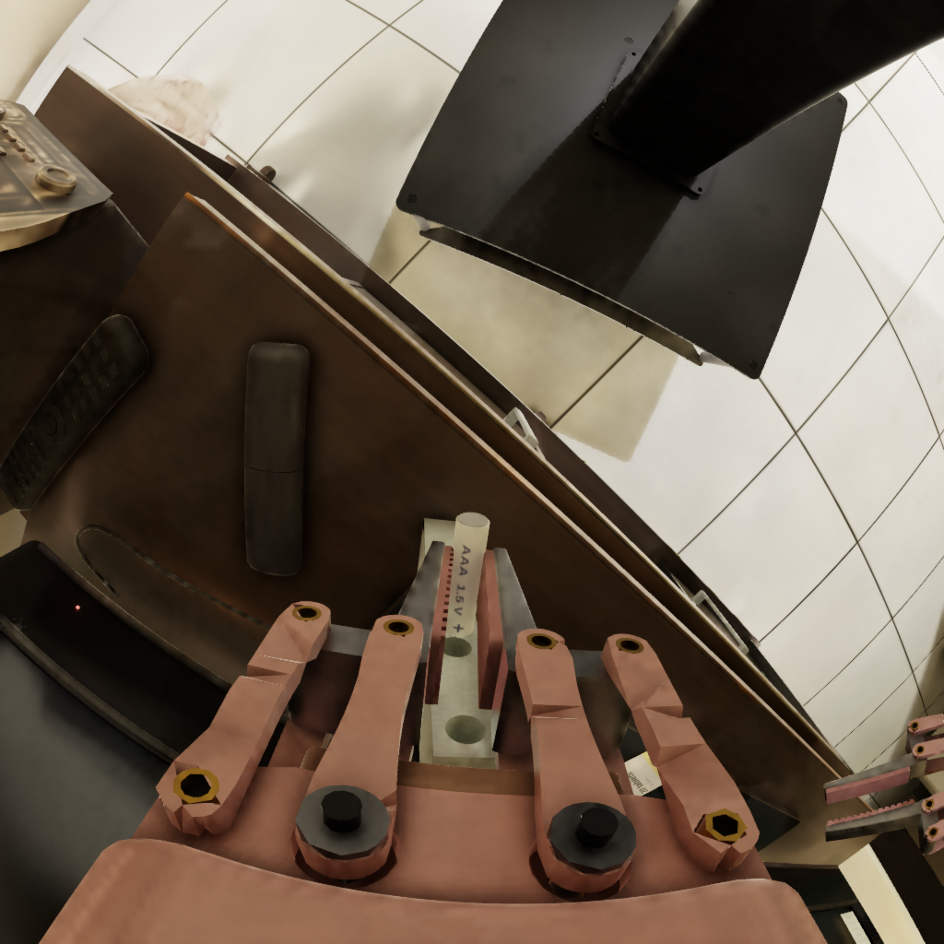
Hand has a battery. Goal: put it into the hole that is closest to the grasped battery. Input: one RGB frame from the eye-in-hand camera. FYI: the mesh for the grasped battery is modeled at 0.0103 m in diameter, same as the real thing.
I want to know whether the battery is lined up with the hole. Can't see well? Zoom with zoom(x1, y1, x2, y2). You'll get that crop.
zoom(360, 530, 520, 690)
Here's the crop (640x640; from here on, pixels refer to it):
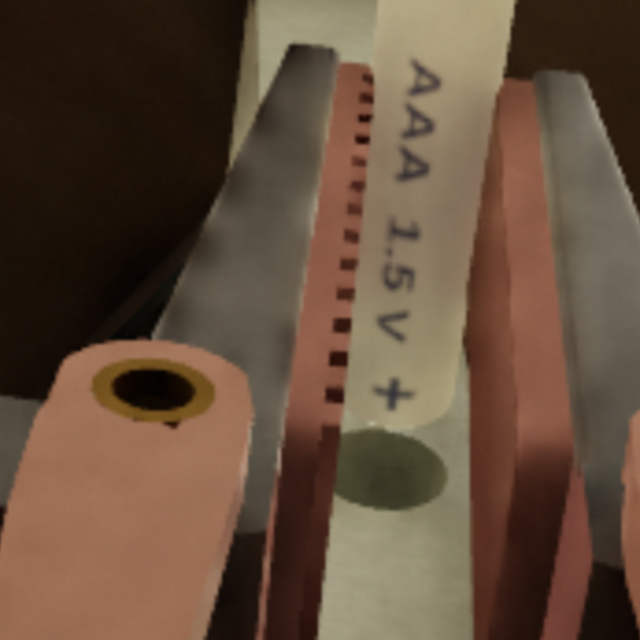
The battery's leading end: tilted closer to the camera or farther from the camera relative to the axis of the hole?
Farther
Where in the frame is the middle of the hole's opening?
[381, 468]
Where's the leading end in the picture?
[391, 403]
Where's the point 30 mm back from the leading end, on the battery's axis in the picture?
[431, 113]
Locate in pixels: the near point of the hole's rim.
[374, 509]
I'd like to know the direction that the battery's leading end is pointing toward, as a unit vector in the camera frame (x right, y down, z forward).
[-0.12, 0.93, 0.35]
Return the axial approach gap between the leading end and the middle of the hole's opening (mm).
8.4 mm
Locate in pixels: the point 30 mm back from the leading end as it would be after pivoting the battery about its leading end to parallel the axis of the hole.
[440, 101]
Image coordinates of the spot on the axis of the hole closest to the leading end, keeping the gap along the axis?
[393, 394]
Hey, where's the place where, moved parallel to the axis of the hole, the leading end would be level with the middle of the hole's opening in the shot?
[379, 478]
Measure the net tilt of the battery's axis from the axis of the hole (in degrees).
5°
